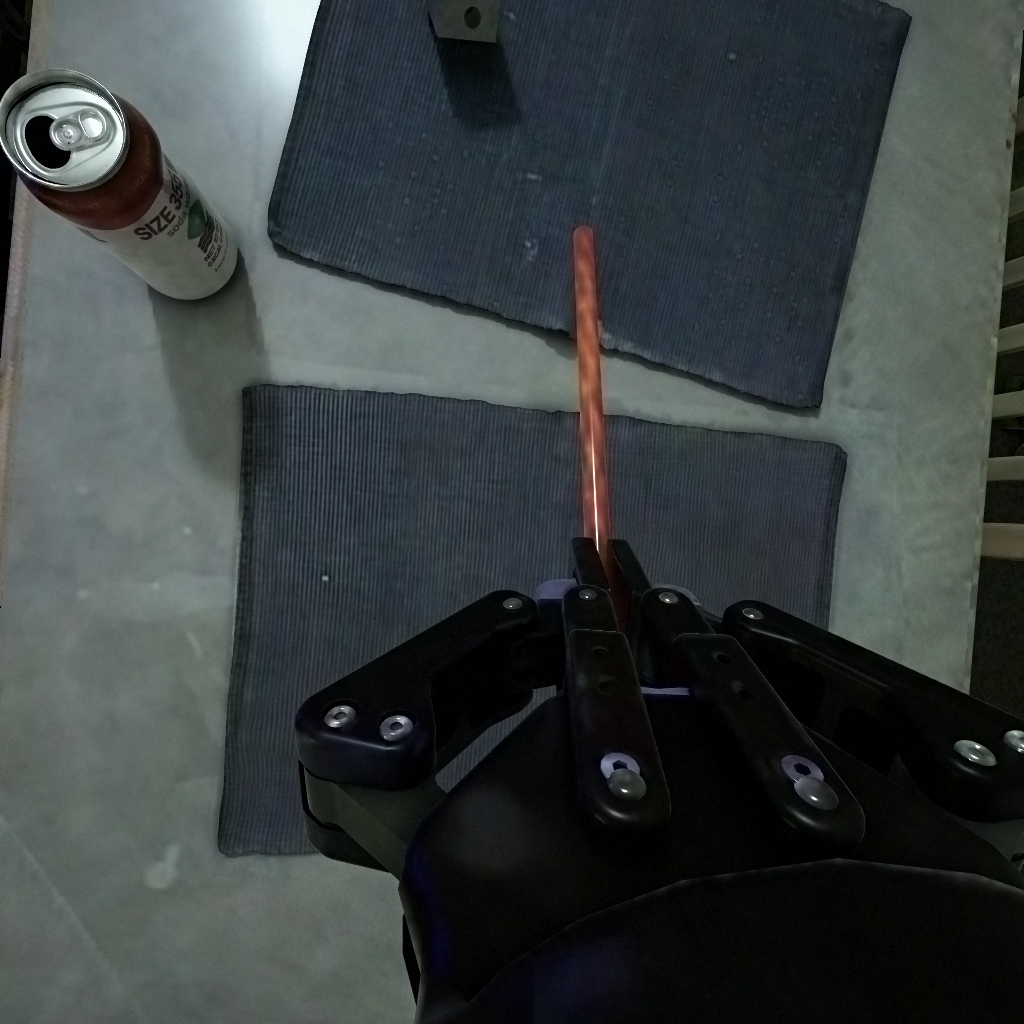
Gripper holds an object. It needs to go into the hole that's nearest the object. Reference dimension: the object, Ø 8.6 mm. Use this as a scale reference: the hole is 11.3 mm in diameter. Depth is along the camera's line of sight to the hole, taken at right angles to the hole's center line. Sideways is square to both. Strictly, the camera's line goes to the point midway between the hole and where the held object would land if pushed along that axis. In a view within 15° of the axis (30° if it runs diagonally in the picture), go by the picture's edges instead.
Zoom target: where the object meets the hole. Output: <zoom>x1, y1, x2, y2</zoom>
<zoom>350, 0, 760, 410</zoom>
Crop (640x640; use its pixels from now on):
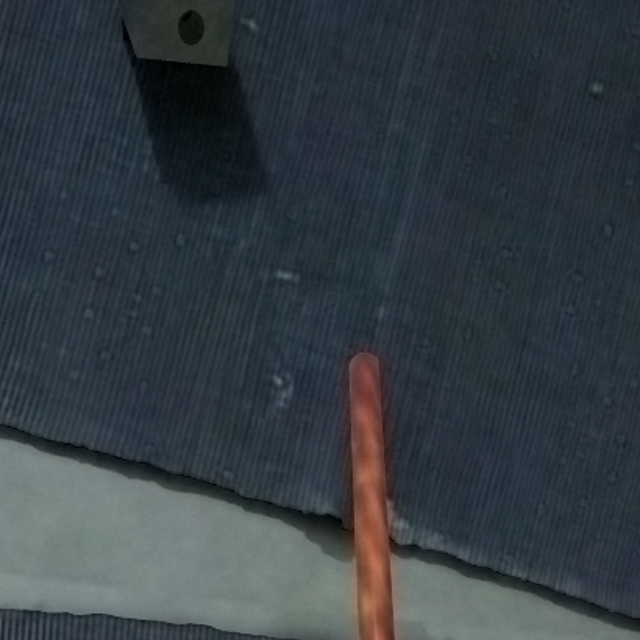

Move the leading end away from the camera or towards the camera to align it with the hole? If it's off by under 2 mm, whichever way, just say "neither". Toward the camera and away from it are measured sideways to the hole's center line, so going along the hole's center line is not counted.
neither

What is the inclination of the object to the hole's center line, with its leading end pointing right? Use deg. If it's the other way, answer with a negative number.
13.8

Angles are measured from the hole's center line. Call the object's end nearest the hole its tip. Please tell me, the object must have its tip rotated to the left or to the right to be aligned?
To the left.

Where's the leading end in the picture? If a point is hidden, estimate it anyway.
(363, 365)

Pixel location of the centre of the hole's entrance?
(191, 27)

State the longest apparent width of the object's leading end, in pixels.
30 px

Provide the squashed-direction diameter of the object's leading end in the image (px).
26 px

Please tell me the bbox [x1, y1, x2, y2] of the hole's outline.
[177, 10, 204, 45]

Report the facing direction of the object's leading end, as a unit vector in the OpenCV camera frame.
[0.03, -0.91, 0.42]

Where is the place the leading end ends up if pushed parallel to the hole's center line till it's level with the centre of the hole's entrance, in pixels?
(205, 14)

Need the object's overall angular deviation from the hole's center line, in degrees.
14.8 degrees
